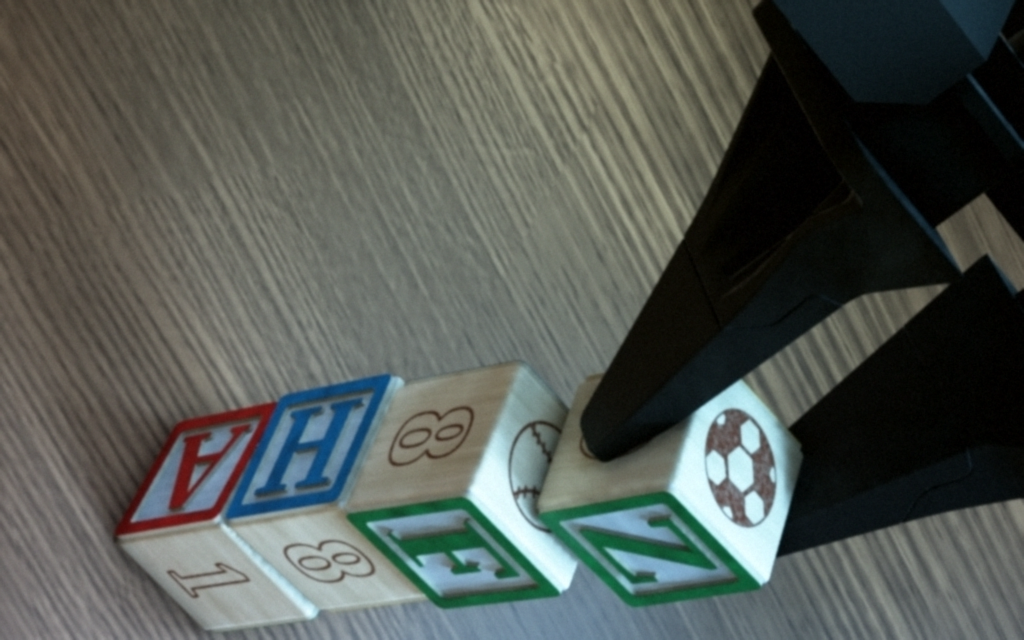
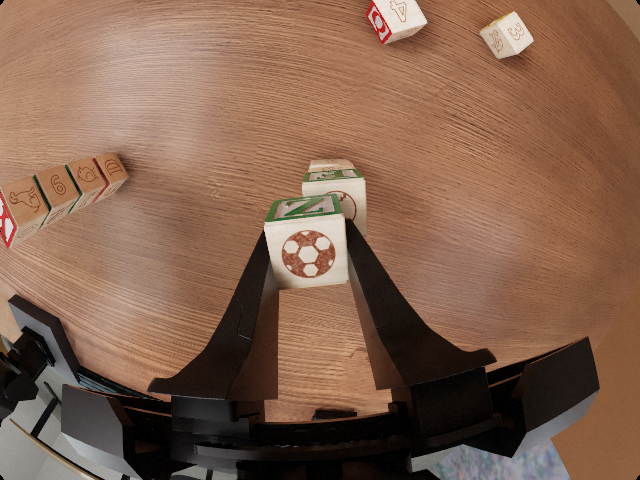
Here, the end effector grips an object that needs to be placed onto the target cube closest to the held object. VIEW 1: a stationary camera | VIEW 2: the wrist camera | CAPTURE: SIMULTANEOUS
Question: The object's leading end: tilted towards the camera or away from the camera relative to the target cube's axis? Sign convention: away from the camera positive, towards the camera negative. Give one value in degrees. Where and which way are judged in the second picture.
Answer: -1
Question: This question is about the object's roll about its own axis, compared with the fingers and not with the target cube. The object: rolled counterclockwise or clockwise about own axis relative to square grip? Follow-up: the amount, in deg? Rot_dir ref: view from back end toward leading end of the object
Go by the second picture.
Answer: 0°
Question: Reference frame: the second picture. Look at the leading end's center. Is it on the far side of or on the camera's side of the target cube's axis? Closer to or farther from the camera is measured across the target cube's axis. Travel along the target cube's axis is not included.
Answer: Far side
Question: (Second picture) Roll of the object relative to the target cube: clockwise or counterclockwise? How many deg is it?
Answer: 1° counterclockwise
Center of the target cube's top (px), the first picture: [546, 476]
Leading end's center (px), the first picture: [604, 493]
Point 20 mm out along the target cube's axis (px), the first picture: [637, 461]
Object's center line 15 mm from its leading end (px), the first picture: [672, 480]
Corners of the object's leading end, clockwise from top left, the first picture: [578, 376], [673, 473], [630, 610], [531, 513]
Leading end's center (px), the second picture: [309, 226]
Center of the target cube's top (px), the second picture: [336, 210]
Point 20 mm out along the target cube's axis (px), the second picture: [339, 225]
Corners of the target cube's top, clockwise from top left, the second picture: [301, 182], [366, 177], [368, 237], [307, 242]
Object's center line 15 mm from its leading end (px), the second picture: [308, 239]
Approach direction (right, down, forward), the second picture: [-0.02, -0.39, 0.92]
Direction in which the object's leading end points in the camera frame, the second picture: [-0.02, -0.41, 0.91]
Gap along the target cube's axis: 1 mm
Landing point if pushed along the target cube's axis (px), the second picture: [309, 225]
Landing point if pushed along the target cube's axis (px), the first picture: [600, 493]
